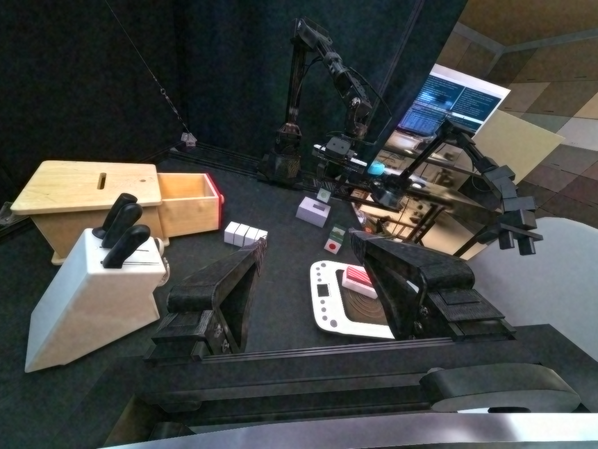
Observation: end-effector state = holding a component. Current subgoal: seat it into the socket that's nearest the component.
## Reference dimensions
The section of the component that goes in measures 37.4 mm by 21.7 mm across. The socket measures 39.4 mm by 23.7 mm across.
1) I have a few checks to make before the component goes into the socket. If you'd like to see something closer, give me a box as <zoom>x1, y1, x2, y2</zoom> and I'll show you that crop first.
<zoom>270, 150, 370, 250</zoom>
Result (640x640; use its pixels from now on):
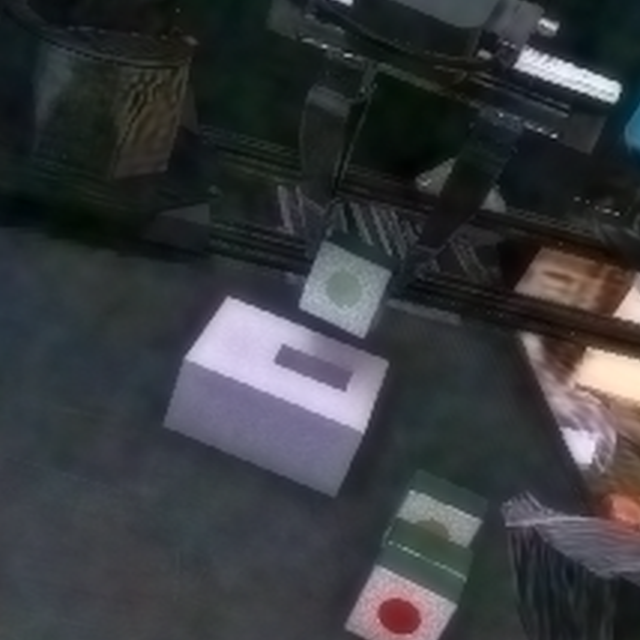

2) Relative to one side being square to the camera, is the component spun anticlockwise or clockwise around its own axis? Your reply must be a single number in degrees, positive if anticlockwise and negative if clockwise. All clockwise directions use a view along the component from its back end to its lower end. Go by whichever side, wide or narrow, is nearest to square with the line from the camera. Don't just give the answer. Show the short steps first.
Across its lower end, its midline runs from (304, 302) to (370, 333)
Square to the camera, that would run from (302, 304) to (371, 331)
So it's rolled about 10° clockwise
=> -10

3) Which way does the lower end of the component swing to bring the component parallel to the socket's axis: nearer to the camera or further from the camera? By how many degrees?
1° further

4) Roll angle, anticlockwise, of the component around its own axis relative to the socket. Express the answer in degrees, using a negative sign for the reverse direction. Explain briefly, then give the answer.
Across its lower end, its midline runs from (304, 302) to (370, 333)
Matched to the socket, that would run from (302, 303) to (371, 331)
So it's rolled about 9° clockwise
=> -9

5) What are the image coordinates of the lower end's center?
(337, 317)

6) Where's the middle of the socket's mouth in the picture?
(313, 367)

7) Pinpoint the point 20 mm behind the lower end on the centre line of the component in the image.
(351, 282)

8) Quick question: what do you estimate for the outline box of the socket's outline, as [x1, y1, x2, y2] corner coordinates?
[272, 343, 352, 392]

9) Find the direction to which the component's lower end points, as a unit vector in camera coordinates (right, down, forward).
[-0.28, 0.79, 0.55]

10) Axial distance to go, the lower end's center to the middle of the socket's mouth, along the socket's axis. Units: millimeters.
29.0 mm

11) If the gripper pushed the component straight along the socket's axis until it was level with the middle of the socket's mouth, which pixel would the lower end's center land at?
(317, 366)

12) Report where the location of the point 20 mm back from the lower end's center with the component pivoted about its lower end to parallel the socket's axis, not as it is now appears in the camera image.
(351, 282)
